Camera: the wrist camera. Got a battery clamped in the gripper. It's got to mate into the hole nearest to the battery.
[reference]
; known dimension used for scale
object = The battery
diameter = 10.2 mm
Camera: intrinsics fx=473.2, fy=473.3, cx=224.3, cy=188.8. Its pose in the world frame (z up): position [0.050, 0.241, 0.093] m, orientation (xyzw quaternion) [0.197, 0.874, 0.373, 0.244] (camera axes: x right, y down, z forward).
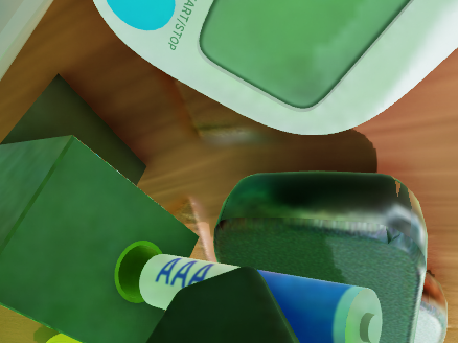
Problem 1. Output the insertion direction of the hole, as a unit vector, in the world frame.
[0.97, 0.00, -0.23]
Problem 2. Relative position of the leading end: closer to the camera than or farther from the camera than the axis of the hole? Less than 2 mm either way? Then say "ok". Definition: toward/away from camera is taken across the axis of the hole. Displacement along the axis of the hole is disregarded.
Closer
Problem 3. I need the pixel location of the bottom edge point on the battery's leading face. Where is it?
(152,305)
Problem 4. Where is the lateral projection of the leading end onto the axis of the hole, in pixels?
(169,277)
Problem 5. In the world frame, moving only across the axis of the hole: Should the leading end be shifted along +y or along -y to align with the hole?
+y
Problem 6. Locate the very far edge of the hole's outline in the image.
(161,276)
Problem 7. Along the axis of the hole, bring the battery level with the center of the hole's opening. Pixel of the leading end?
(130,273)
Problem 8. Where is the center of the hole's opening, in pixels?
(141,271)
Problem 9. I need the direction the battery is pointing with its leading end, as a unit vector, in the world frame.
[0.97, -0.01, -0.22]
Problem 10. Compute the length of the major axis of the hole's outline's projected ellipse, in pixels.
54
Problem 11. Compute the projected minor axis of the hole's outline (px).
43
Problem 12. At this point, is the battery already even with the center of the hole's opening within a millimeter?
No
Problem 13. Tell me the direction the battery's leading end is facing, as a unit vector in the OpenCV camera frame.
[-0.73, -0.01, 0.69]
